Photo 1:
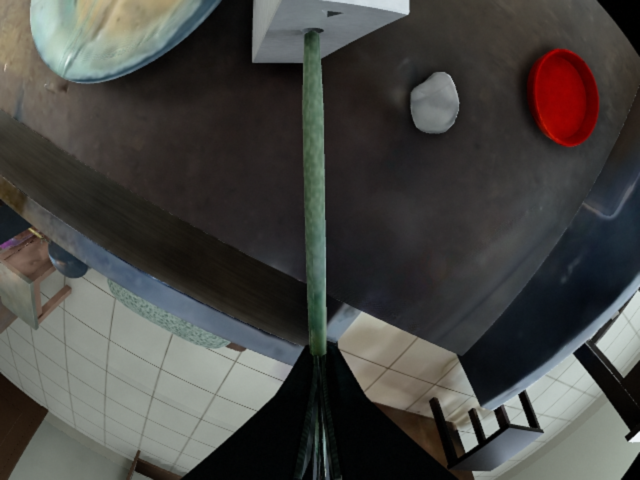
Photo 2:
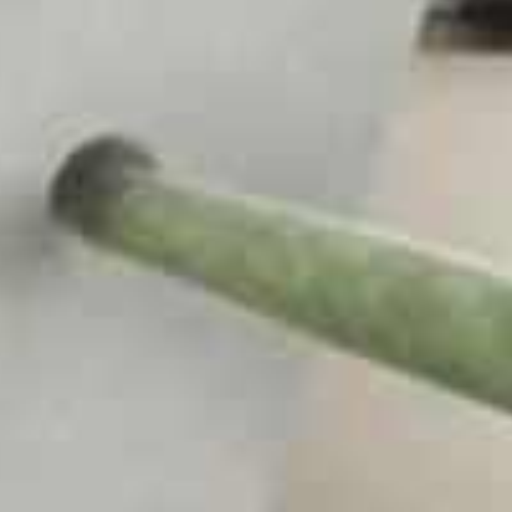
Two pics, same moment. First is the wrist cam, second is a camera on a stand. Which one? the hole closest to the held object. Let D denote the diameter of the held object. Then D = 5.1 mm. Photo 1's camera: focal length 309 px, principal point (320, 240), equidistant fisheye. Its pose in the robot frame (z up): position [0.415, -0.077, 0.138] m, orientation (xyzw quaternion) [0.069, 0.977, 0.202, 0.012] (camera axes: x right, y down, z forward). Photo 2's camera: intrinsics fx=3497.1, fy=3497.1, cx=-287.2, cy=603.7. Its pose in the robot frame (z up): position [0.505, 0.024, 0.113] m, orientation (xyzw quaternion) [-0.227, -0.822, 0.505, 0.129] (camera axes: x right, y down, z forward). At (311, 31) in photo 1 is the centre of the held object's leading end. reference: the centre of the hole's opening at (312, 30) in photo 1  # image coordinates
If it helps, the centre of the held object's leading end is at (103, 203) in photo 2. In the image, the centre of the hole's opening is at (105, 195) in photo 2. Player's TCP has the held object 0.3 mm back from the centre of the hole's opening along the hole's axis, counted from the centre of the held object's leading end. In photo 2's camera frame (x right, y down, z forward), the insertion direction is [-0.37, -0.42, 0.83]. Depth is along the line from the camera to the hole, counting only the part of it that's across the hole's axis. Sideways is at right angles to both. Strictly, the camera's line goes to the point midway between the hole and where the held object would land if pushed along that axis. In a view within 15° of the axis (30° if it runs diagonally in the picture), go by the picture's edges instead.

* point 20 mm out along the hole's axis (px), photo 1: (312, 103)
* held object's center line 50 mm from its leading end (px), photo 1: (315, 220)
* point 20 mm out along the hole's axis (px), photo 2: (329, 349)
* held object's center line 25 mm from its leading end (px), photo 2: (406, 307)
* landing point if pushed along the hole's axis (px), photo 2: (100, 201)
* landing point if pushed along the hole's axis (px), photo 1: (311, 30)
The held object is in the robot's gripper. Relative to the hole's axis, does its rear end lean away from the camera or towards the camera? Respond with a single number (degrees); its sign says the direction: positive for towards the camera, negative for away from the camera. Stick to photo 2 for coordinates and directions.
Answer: 5
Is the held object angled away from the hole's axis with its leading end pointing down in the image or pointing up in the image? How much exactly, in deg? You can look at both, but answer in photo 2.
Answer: down, 8°
